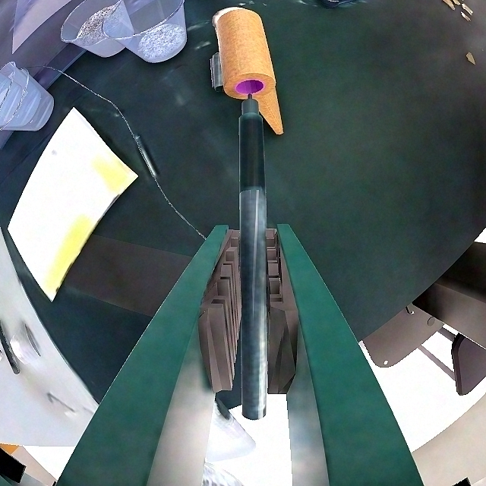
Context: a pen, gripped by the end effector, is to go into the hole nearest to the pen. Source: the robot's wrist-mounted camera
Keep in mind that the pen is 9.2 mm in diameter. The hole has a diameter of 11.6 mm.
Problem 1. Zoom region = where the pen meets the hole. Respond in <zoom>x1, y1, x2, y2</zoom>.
<zoom>170, 30, 300, 160</zoom>
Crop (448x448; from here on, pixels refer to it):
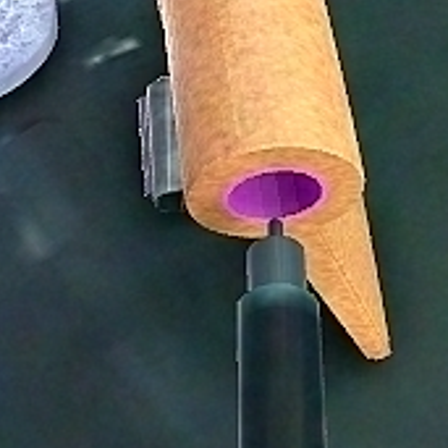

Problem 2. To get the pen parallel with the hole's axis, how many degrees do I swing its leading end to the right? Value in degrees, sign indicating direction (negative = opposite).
-5

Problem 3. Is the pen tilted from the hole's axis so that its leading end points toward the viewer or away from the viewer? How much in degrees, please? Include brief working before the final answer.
If it were straight, the pen would be seen about 60° from end-on
It's seen about 48° from end-on
Its back end leans 60 - 48 = 12° toward the viewer, so its leading end points away from the viewer
So: 12 degrees away

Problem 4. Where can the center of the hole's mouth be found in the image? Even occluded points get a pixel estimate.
[275, 195]

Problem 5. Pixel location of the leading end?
[275, 219]

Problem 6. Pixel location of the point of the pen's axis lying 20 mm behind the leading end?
[279, 350]

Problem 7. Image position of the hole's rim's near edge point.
[271, 171]

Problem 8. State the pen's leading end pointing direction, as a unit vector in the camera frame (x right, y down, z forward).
[-0.01, -0.99, 0.12]

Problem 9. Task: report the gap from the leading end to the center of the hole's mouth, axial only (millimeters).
3.6

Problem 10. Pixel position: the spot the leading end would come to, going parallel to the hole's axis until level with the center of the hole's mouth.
[271, 196]

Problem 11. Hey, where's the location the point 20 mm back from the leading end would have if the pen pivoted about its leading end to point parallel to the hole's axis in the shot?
[296, 366]

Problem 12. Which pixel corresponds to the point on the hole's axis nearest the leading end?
[279, 219]
